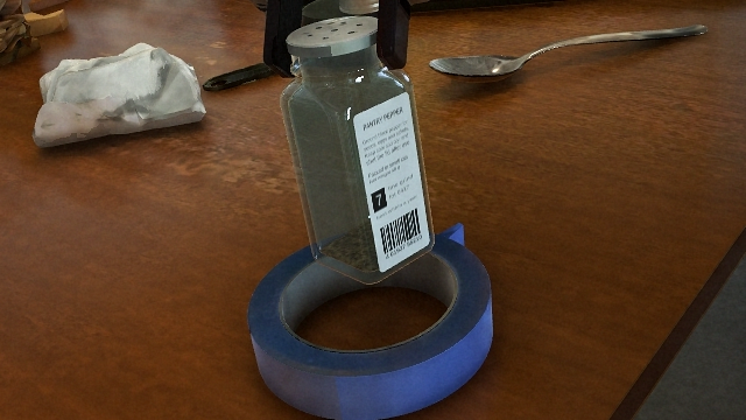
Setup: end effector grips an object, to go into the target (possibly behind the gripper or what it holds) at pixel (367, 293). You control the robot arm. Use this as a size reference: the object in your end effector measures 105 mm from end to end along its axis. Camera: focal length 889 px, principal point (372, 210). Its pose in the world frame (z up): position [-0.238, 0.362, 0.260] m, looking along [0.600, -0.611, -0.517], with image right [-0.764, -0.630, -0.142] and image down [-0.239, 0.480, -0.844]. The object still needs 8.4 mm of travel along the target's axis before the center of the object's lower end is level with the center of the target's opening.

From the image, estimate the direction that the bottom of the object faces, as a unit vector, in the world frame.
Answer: [-0.07, 0.06, -1.00]

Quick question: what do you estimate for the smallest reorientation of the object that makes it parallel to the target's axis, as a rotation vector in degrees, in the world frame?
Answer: [-3, -4, 0]

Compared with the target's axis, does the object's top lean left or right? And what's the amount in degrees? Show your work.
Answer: Bottom at (374, 254)
50 mm back along its center line: (356, 153)
If it were straight, that would be at (357, 158)
The difference has a component of 0.9 px left
At about 2.35 px/mm, that's 0.9 / 2.35 = 0.4 mm
Its top leans asin(0.4 / 50) = 0° that way
Answer: 0 deg

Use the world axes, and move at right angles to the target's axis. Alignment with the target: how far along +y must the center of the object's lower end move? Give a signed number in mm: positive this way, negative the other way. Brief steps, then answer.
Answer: Move right ≈ -6.1 mm, along [-0.70, -0.71, 0.00]
Move to the far side ≈ -16.5 mm, along [0.71, -0.70, 0.00]
y: -6.1 × -0.71 + -16.5 × -0.7 = 15.9 mm
Answer: 15.9

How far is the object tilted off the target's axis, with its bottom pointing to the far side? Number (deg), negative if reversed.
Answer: -5

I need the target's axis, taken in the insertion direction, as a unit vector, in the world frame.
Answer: [0.00, 0.00, -1.00]

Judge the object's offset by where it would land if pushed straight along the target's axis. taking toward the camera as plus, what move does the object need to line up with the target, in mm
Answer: +16.5 mm

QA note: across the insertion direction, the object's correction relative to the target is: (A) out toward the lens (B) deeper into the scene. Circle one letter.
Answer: A

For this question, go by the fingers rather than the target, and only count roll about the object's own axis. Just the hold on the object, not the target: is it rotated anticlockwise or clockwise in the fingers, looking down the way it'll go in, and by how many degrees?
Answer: Clockwise, 33°

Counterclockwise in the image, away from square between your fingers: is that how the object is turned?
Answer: No
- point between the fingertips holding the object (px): (335, 70)
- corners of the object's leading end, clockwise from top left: (311, 261), (377, 224), (439, 247), (371, 289)
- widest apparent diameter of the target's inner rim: 174 px
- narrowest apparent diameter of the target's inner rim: 102 px
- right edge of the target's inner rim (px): (453, 277)
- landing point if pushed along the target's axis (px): (377, 269)
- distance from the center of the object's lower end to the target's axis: 17.6 mm
